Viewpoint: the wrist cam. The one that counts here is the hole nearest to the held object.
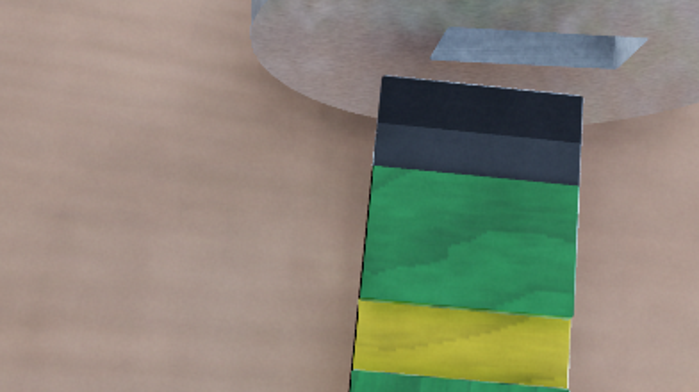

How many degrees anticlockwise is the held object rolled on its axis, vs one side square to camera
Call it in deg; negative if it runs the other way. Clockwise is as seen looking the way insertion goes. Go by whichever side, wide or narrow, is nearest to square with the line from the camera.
-4.9
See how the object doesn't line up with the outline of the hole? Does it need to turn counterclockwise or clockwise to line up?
clockwise
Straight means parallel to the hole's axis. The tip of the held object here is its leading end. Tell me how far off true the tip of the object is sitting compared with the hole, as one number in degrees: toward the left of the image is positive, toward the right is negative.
-6.2°
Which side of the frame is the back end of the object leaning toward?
Left
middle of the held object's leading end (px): [478, 97]
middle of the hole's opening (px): [537, 49]
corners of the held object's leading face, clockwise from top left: [381, 73], [584, 94], [568, 120], [379, 100]
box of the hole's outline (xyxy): [428, 26, 649, 69]
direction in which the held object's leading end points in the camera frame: [0.08, -0.94, 0.33]
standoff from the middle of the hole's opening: 7.1 mm
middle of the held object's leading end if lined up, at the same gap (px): [539, 96]
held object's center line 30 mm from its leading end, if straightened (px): [487, 310]
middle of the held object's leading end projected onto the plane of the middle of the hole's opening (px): [476, 51]
